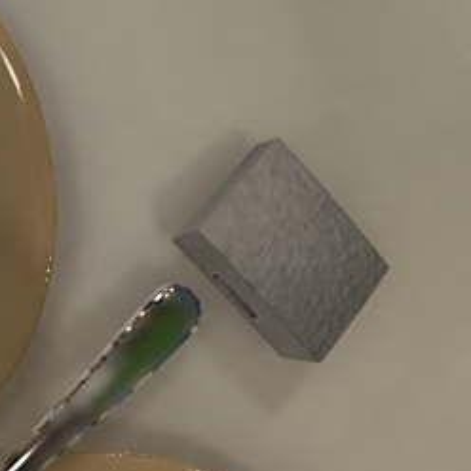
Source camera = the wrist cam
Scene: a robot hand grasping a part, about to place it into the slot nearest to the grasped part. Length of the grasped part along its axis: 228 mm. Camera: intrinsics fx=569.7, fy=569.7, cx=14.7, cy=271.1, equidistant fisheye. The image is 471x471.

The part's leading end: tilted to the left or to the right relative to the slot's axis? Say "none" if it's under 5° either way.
none
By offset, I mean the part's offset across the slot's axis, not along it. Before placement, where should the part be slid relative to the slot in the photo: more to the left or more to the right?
It should be slid more to the right.
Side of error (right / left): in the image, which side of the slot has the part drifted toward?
Left
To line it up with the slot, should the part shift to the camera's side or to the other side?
the camera's side
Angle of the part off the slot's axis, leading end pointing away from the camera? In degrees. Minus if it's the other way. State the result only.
1
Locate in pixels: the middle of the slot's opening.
(235, 296)
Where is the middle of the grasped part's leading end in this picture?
(191, 293)
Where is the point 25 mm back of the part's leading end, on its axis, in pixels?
(139, 348)
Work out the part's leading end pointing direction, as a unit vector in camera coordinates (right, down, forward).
[0.71, -0.70, 0.07]
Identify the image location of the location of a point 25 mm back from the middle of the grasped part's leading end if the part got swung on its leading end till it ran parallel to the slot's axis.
(140, 349)
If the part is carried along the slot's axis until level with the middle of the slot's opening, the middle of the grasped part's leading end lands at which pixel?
(207, 275)
